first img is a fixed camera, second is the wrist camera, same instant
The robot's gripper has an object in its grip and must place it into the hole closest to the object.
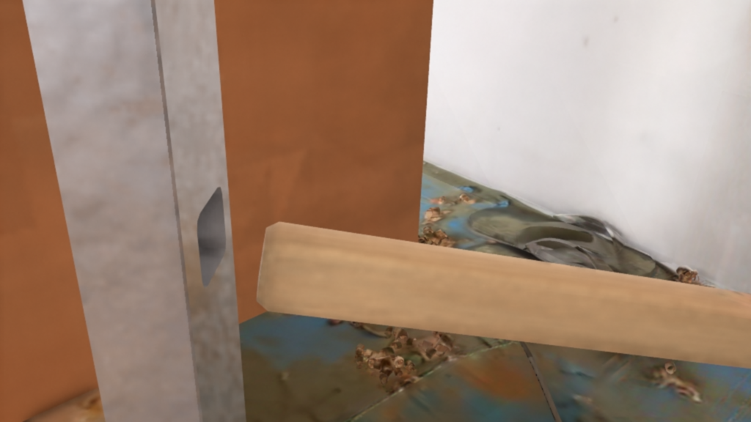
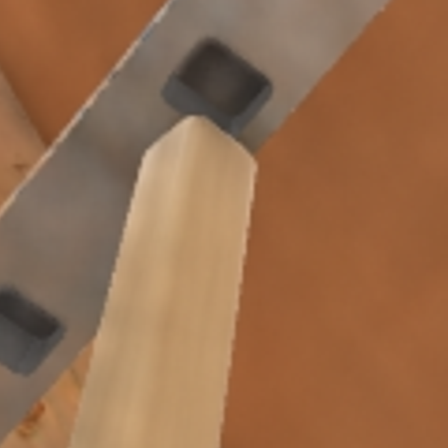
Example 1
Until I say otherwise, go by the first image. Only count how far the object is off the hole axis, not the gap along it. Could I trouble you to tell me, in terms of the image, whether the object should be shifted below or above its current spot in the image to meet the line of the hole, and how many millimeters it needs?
Above, 5.9 mm
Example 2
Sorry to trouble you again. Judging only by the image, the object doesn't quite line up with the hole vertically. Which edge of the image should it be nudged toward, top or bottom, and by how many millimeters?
Top, 5.9 mm
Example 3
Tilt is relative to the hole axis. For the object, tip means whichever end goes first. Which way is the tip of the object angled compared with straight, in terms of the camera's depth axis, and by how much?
Toward the camera, 14°
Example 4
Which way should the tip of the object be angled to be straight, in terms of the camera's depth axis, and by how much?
Away from the camera, 14°
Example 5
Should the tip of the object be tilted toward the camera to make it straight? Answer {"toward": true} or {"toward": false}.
{"toward": false}
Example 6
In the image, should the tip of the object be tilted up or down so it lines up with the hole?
down
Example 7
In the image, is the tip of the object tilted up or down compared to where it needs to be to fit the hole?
up
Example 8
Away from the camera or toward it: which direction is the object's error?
Away from the camera.
